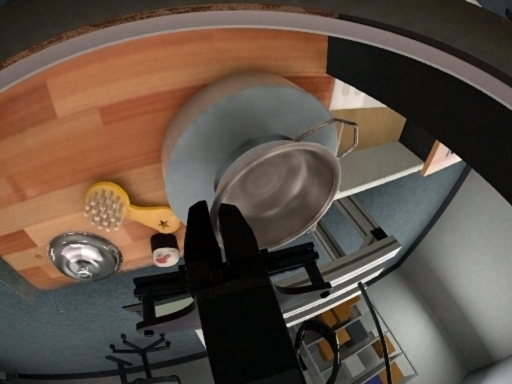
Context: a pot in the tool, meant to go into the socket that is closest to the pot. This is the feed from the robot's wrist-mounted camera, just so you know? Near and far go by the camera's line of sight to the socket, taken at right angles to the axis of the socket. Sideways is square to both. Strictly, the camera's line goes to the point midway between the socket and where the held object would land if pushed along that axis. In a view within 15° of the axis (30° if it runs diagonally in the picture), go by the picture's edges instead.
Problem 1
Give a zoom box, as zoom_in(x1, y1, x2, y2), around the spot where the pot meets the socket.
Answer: zoom_in(140, 80, 360, 300)
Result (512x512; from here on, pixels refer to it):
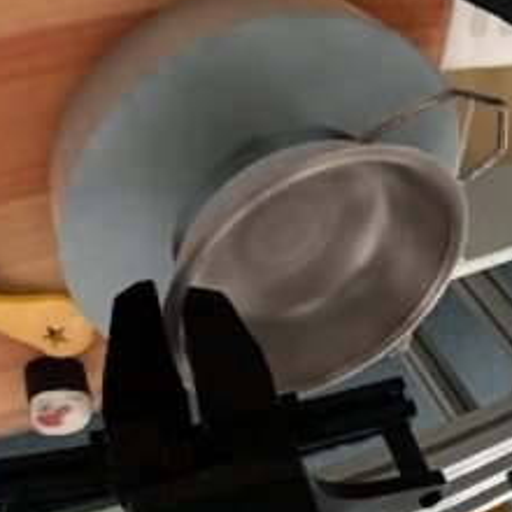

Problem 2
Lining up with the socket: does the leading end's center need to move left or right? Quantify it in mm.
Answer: 0.4 mm right

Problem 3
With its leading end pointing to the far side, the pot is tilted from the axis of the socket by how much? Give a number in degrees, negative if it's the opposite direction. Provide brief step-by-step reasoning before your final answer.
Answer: If it were straight, the pot would be seen about 47° from end-on
It's seen about 47° from end-on
Its tail end leans 47 - 47 = 0°
Final answer: 0

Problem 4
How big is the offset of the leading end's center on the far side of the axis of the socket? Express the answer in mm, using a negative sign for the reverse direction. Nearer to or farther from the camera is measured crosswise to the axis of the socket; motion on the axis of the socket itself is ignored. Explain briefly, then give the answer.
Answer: Leading end at (285, 232), socket at (282, 225)
Gap along the axis ≈ 13.9 mm
Pushed straight in, it lands at (268, 206)
Its miss has a component of 24.2 px to the near side
Scale that way ≈ 2.12 px/mm
Offset = 24.2 / 2.12 = 11.4 mm
Final answer: -11.4

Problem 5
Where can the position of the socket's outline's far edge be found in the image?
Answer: (319, 283)

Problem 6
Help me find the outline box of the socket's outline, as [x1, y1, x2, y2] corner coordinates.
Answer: [172, 125, 380, 307]

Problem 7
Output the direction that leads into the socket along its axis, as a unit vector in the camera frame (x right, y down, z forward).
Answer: [-0.38, -0.65, 0.66]

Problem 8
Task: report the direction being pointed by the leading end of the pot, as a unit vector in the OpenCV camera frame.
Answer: [-0.39, -0.64, 0.66]

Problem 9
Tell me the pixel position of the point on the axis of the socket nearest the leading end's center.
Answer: (299, 251)
